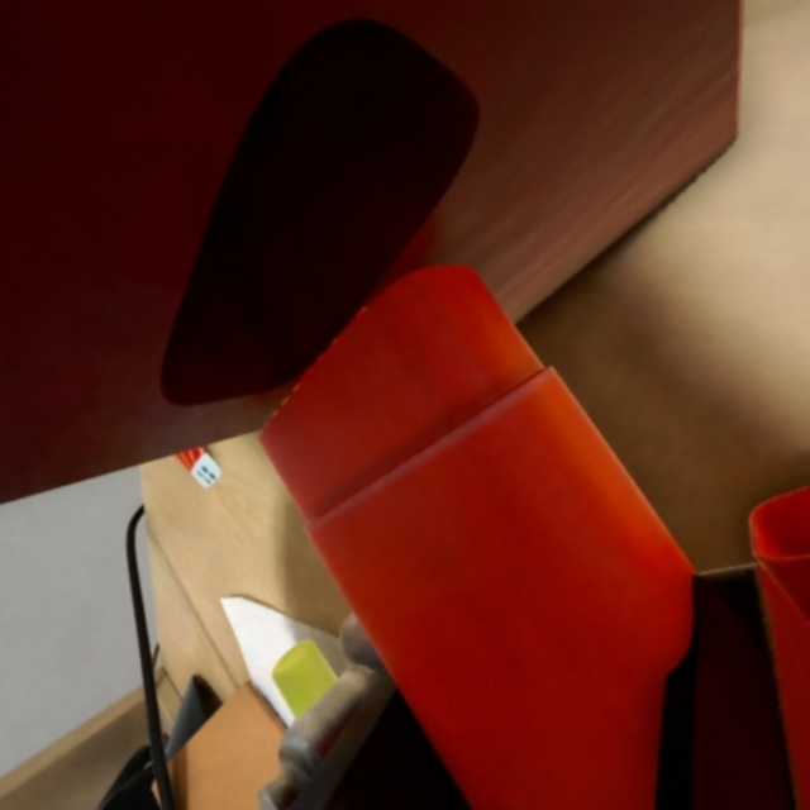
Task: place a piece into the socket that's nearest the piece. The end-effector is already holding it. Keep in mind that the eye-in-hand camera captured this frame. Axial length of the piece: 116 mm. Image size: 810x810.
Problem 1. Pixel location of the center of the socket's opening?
(299, 287)
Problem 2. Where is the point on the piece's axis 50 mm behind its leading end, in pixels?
(565, 699)
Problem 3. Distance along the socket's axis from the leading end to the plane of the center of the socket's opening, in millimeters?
4.0 mm
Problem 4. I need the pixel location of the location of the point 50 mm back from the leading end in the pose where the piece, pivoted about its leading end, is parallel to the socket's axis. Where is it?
(565, 726)
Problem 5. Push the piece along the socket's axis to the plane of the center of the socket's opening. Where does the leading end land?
(338, 344)
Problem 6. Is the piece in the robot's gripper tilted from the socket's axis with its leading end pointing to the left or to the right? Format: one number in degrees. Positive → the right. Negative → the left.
-2
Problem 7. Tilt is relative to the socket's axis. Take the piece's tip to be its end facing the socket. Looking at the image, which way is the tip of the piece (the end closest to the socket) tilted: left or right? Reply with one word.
left
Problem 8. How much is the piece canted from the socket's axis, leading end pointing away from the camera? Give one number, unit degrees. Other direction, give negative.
-4
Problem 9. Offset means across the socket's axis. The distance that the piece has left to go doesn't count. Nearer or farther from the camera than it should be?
farther
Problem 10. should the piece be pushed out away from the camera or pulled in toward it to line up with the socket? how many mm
pulled in toward the camera, 16.6 mm
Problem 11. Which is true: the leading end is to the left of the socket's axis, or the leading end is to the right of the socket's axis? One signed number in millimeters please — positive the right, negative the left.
+0.6
